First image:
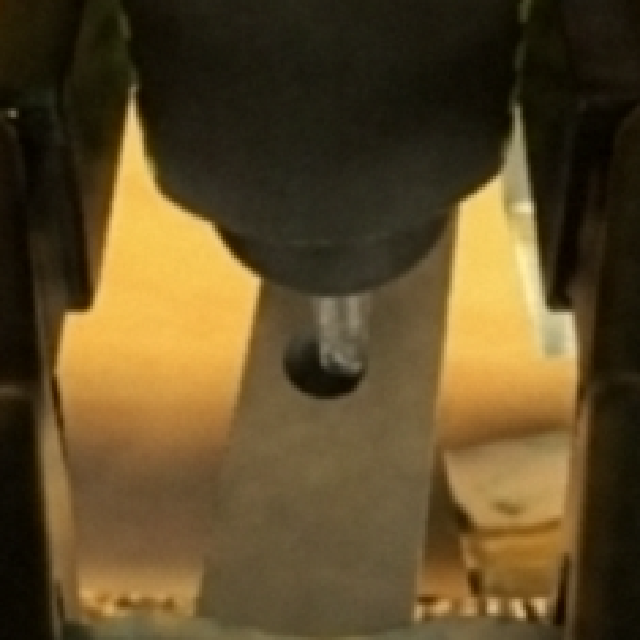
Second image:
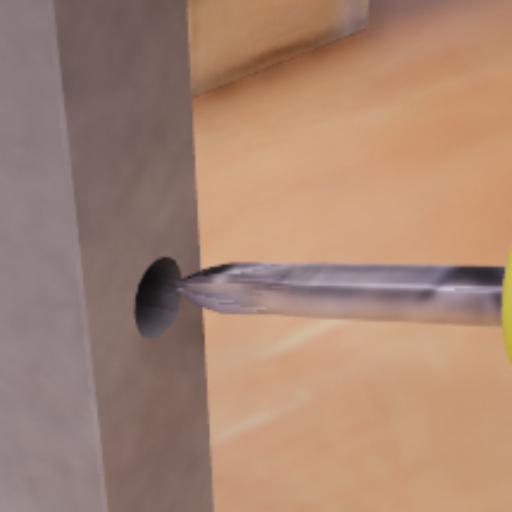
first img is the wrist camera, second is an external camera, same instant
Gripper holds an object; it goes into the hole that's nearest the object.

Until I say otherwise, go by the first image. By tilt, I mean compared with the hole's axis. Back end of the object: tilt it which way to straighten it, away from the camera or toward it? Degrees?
Away from the camera, 7°
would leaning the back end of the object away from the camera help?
yes
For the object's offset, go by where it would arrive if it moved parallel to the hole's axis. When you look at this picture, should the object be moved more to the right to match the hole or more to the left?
left
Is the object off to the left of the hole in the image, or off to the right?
It's off to the right.
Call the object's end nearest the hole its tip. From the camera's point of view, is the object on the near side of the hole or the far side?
The near side.
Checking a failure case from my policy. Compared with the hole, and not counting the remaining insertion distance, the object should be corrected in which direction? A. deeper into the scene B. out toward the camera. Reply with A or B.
A
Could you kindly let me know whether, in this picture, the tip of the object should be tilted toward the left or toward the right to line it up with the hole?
The tip should be tilted toward the left.
